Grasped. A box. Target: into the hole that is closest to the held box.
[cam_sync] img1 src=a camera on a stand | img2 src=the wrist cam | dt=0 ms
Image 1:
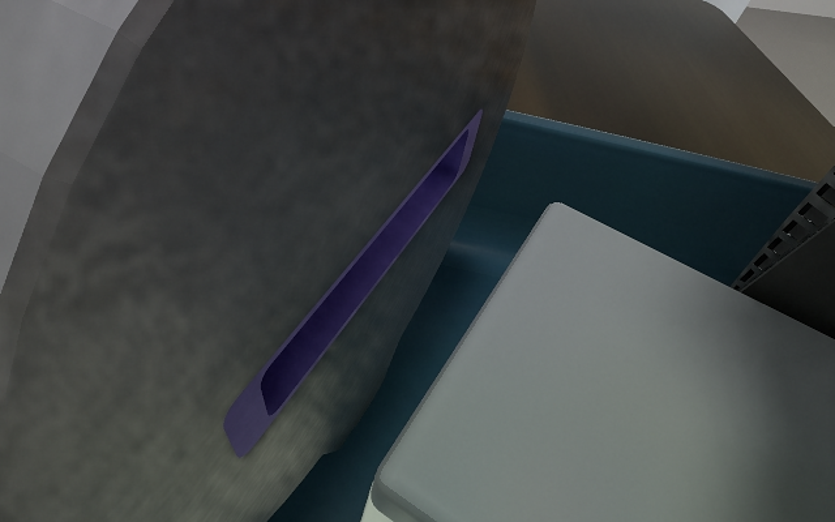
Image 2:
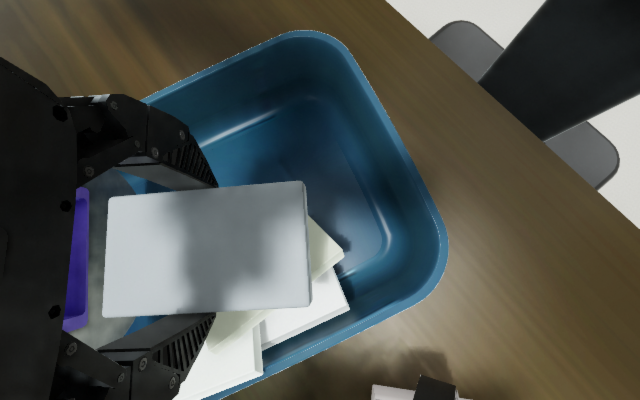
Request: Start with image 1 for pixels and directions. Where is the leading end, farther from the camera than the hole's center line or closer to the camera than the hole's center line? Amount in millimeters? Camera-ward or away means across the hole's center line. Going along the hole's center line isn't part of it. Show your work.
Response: Image 1: leading end at (474, 323), hole at (386, 249)
Image 2: leading end at (113, 255), hole at (73, 255)
Let g be the gap along the axis, d the offset away from image 1's camera, and s the offset downward in image 1
s ≈ 5.5 mm
In image 1 it looks 23.8 mm out along the axis: 0.96 g + 0.26 d - 0.01 s = 23.8
In image 2 it looks 3.4 mm across the axis (down is positive): -0.52 d + 0.85 s = 3.4
Solving: g = 24.2 mm, d = 2.5 mm
Final answer: 2.5 mm farther
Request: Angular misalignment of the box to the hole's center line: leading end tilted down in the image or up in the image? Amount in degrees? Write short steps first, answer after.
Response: Leading end at (474, 323)
50 mm back along its center line: (704, 459)
If it were straight, that would be at (706, 446)
The difference has a component of 11.6 px down in the image
At about 5.26 px/mm, that's 11.6 / 5.26 = 2.2 mm
Its back end leans asin(2.2 / 50) = 3° that way, so its leading end points up in the image
Final answer: 3 degrees up
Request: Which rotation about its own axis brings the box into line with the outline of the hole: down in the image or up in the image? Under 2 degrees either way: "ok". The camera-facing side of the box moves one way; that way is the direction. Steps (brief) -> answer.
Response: Across its leading end, its midline runs from (367, 489) to (542, 217)
Matched to the hole, that would run from (367, 490) to (542, 217)
So it's rolled about 0°
Final answer: ok
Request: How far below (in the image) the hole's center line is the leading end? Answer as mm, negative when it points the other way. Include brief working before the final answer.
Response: Leading end at (474, 323), hole at (386, 249)
Gap along the axis ≈ 24.0 mm
Pushed straight in, it lands at (377, 272)
Its miss has a component of 25.0 px down in the image
Scale that way ≈ 4.55 px/mm
Offset = 25.0 / 4.55 = 5.5 mm
Final answer: 5.5
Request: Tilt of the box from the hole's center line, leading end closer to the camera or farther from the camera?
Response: Farther
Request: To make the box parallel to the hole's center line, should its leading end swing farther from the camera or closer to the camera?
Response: Closer
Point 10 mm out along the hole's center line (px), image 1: (426, 269)
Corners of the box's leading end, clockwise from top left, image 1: (552, 196), (532, 237), (364, 501), (370, 476)
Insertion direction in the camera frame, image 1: [-0.87, -0.45, 0.20]
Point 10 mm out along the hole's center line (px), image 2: (87, 253)
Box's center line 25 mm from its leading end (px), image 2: (147, 252)
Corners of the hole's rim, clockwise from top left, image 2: (62, 194), (87, 198), (85, 314), (58, 321)
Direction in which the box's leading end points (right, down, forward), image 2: [-0.99, 0.08, 0.07]
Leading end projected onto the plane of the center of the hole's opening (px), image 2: (81, 259)
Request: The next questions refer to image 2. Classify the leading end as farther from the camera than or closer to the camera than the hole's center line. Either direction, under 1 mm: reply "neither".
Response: Farther
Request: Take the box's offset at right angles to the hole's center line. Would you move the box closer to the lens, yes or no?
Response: Yes
